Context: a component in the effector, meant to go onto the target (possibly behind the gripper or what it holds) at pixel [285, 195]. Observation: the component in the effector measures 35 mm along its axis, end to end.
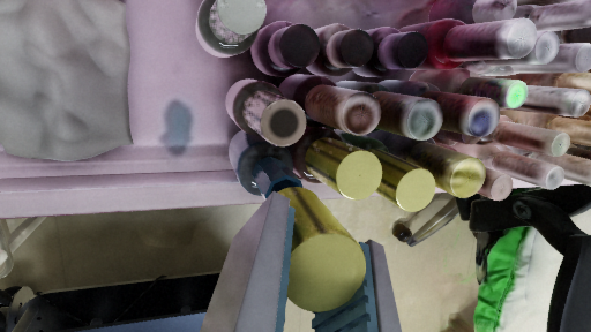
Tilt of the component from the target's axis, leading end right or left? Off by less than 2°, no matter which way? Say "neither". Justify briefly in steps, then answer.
Leading end at [293, 217]
30 mm back along its center line: [319, 263]
If it were straight, that would be at [326, 265]
The difference has a component of 7.0 px left
At about 3.88 px/mm, that's 7.0 / 3.88 = 1.8 mm
Its rear end leans asin(1.8 / 30) = 3° that way, so its leading end points right
Answer: right
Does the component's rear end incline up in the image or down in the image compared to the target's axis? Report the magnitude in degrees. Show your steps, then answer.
Leading end at [293, 217]
30 mm back along its center line: [319, 263]
If it were straight, that would be at [326, 265]
The difference has a component of 3.0 px up in the image
At about 3.61 px/mm, that's 3.0 / 3.61 = 0.8 mm
Its rear end leans asin(0.8 / 30) = 2° that way, so its leading end points down in the image
Answer: up, 2°
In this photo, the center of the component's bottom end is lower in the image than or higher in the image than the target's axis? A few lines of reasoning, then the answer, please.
Leading end at [293, 217], target at [285, 195]
Gap along the axis ≈ 23.3 mm
Pushed straight on, it lands at [276, 193]
Its miss has a component of 2.8 px up in the image
Scale that way ≈ 2.42 px/mm
Offset = 2.8 / 2.42 = 1.2 mm
Answer: higher
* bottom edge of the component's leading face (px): [293, 246]
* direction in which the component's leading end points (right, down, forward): [-0.22, -0.24, 0.95]
